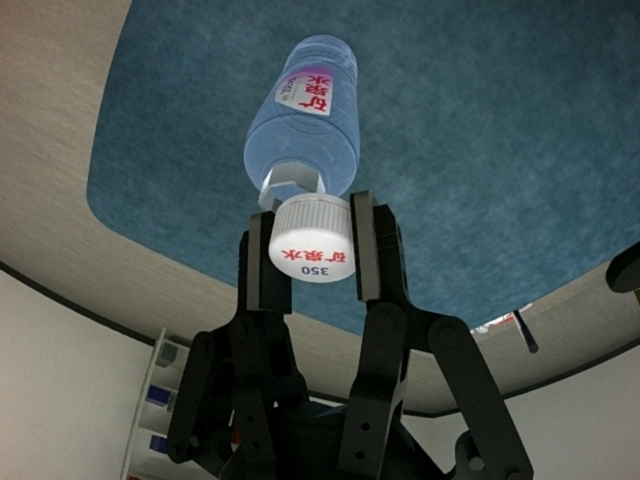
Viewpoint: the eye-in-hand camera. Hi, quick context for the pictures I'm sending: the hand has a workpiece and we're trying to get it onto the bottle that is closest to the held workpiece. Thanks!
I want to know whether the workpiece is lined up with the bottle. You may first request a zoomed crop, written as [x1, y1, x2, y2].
[200, 60, 450, 310]
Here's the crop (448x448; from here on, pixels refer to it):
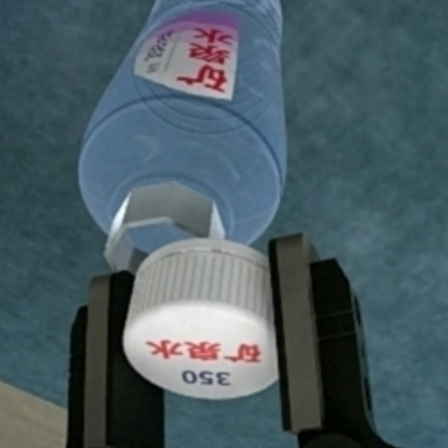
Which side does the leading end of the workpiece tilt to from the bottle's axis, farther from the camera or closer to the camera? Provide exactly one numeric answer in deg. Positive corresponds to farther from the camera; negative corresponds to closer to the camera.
-3
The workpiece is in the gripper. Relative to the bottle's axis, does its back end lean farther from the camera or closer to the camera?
Farther
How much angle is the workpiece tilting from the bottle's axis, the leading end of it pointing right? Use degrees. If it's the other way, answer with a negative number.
0
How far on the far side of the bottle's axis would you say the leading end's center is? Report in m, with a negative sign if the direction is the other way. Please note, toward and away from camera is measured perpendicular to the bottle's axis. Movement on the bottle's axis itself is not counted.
-0.0059
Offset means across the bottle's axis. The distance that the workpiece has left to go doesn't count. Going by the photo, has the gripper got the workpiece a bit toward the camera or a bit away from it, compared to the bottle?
A bit toward the camera, 5.9 mm.
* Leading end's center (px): [212, 292]
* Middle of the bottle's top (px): [161, 262]
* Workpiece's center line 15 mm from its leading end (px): [205, 351]
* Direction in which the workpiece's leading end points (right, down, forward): [0.10, -0.79, 0.60]
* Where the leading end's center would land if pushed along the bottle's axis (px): [217, 252]
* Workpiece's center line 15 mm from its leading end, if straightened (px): [205, 348]
